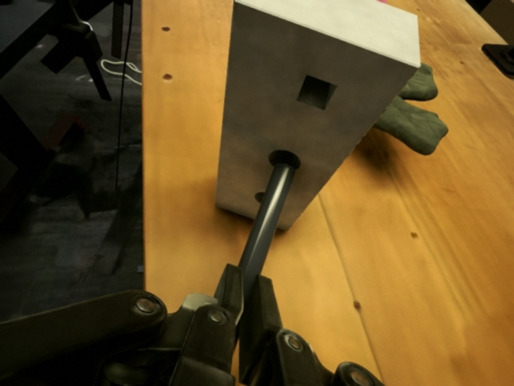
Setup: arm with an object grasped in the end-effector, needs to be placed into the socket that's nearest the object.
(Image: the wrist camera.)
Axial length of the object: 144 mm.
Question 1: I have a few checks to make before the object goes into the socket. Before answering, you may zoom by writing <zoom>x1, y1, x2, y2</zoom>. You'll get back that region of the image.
<zoom>230, 140, 340, 250</zoom>
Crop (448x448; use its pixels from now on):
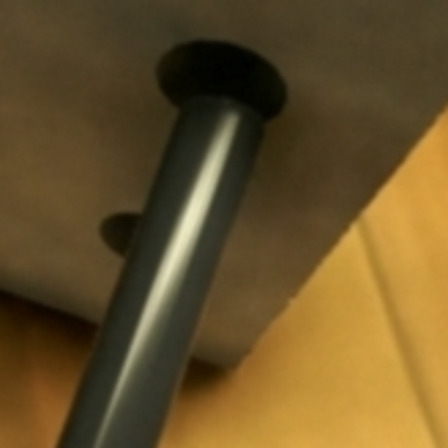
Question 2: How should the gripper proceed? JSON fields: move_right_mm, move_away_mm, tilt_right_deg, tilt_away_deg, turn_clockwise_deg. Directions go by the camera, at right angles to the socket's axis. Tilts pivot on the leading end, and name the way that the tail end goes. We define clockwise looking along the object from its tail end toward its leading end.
{"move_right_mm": -1.6, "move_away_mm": -0.7, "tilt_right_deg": 3, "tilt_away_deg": -14, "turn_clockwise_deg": 0}
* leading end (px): (227, 109)
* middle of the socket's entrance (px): (220, 85)
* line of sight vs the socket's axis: 51°
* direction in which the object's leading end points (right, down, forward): [0.33, -0.90, 0.28]
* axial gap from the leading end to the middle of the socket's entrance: 2.9 mm
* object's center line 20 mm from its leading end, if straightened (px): (189, 239)
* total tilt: 14°
